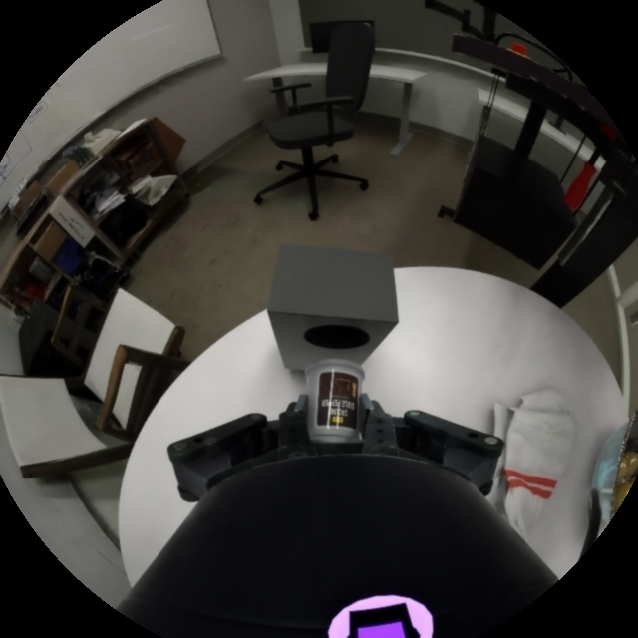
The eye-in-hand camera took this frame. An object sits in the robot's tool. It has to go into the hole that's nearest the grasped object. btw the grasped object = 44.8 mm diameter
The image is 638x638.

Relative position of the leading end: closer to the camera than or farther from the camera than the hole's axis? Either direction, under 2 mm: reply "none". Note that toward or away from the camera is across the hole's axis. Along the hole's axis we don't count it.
farther
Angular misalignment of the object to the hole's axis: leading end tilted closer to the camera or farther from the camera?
farther
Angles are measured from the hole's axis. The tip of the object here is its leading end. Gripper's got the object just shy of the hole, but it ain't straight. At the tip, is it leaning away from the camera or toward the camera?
Away
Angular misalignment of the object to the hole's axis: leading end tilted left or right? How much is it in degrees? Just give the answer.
0°
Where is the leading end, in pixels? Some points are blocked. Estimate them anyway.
(335, 373)
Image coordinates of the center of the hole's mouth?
(336, 338)
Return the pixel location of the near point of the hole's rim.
(337, 324)
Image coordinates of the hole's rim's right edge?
(370, 339)
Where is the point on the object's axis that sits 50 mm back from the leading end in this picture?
(331, 439)
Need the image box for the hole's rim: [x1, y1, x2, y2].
[303, 324, 370, 349]
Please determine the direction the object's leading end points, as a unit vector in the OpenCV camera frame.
[0.08, -0.76, 0.64]
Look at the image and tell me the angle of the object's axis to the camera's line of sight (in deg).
62°
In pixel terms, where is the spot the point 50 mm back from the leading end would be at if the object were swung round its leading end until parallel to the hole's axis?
(331, 440)
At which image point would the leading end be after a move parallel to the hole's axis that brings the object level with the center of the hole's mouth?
(336, 349)
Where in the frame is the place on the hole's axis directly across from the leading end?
(335, 365)
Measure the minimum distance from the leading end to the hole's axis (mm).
24.6 mm
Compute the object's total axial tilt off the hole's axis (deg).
15°
